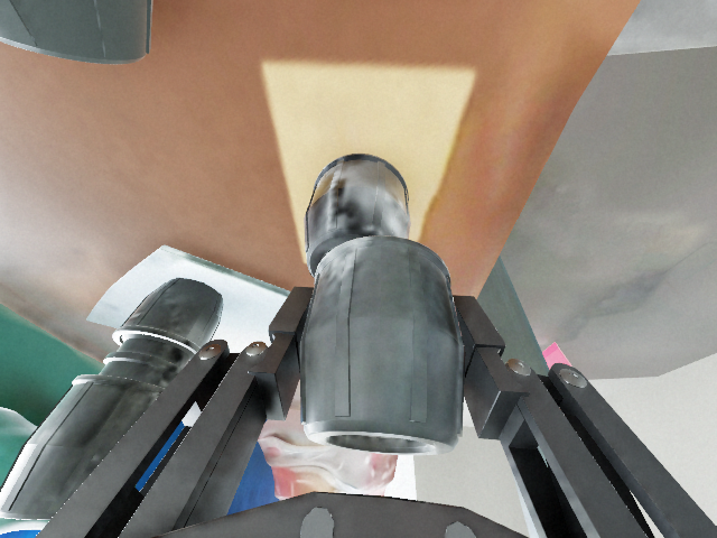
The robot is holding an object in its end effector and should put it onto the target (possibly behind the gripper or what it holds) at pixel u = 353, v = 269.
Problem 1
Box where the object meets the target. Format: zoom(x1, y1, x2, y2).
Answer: zoom(220, 160, 560, 500)
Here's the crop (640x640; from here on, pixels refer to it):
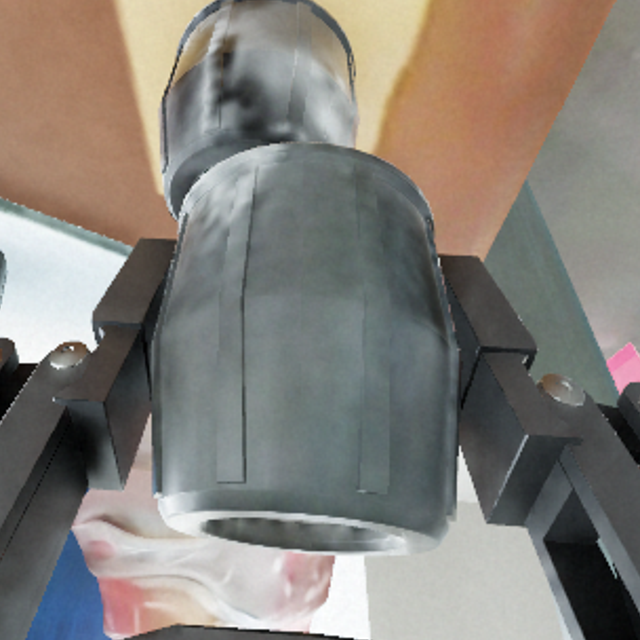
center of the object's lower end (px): (302, 237)
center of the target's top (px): (251, 206)
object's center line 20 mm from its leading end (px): (301, 335)
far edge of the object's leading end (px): (295, 301)
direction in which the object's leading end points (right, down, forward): [0.07, -0.73, 0.68]
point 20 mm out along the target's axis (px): (241, 296)
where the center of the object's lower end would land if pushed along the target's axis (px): (302, 218)
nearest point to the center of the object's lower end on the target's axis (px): (249, 225)
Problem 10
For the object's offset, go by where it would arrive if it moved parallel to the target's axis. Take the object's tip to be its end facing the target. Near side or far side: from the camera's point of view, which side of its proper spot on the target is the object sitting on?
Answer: Far side
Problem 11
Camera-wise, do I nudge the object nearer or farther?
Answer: nearer
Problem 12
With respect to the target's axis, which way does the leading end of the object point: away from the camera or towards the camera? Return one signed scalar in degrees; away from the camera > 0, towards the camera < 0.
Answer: 0
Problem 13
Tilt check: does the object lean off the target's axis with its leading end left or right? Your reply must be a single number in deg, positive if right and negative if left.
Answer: 1
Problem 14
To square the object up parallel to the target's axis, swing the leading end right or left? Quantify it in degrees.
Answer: 1 degree left
